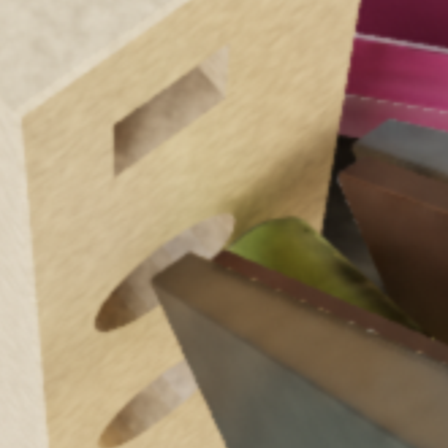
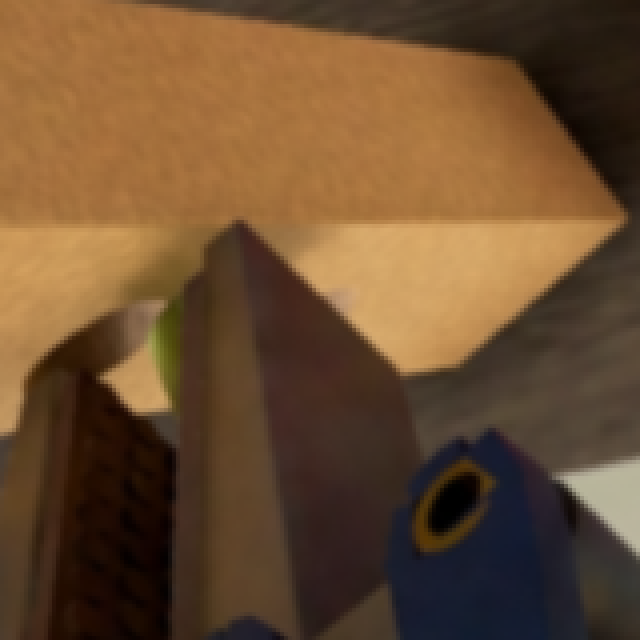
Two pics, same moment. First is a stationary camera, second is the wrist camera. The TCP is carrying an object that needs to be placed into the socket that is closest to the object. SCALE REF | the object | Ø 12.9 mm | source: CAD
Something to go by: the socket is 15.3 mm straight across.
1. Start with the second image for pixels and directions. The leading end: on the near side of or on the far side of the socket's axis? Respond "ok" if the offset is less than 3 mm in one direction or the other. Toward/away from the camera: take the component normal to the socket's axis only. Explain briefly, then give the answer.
The second image: leading end at (209, 314), socket at (97, 349)
The first image: leading end at (251, 268), socket at (165, 273)
Let g be the gap along the axis, d the offset away from the second image's camera, and s the offset to the right in the second image
s ≈ 10.6 mm
In the second image it looks 2.7 mm out along the axis: 0.95 g + 0.31 d - 0.01 s = 2.7
In the first image it looks 6.2 mm across the axis (right is positive): -0.69 d + 0.72 s = 6.2
Solving: g = 2.3 mm, d = 2.1 mm
Answer: ok

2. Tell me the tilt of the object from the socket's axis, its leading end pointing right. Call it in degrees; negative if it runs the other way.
+7

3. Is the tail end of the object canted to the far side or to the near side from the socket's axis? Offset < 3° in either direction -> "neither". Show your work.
If it were straight, the object would be seen about 73° from end-on
It's seen about 58° from end-on
Its tail end leans 73 - 58 = 15° to the near side, so its leading end points to the far side
Answer: Near side
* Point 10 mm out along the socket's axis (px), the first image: (237, 362)
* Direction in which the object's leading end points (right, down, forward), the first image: [-0.58, -0.53, 0.61]
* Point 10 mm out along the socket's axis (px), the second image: (148, 442)
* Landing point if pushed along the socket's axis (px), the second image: (197, 294)
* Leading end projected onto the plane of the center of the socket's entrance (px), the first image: (235, 248)
